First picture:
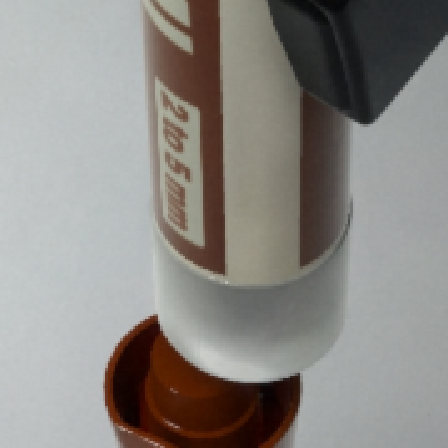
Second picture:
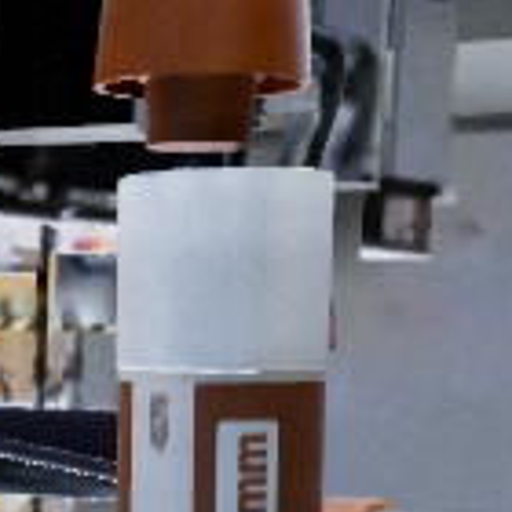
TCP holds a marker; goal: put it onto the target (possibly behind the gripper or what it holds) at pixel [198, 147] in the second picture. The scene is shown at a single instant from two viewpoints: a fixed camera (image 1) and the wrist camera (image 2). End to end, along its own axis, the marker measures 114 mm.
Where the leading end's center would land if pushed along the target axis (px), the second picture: x=226, y=140
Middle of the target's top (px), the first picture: x=200, y=355
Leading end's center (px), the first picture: x=251, y=302
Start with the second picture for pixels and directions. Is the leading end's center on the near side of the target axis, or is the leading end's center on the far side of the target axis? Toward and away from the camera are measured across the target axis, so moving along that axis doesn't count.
Near side
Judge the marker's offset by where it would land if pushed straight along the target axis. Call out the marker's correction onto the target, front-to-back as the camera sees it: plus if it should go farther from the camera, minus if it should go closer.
+5.8 mm
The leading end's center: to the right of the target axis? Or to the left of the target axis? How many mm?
2.3 mm right
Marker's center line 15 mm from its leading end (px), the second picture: x=221, y=351
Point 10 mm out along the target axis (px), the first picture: x=196, y=296
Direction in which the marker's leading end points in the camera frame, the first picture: [0.13, 0.62, 0.77]
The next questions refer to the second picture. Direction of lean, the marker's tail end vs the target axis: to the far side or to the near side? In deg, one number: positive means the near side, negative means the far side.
-0.4
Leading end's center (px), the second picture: x=224, y=175
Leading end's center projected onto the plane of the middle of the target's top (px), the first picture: x=252, y=319
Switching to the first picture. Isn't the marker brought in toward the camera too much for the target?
No
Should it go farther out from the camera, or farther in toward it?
Farther in toward the camera, 3.8 mm.
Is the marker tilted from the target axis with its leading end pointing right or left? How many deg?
0.7° left
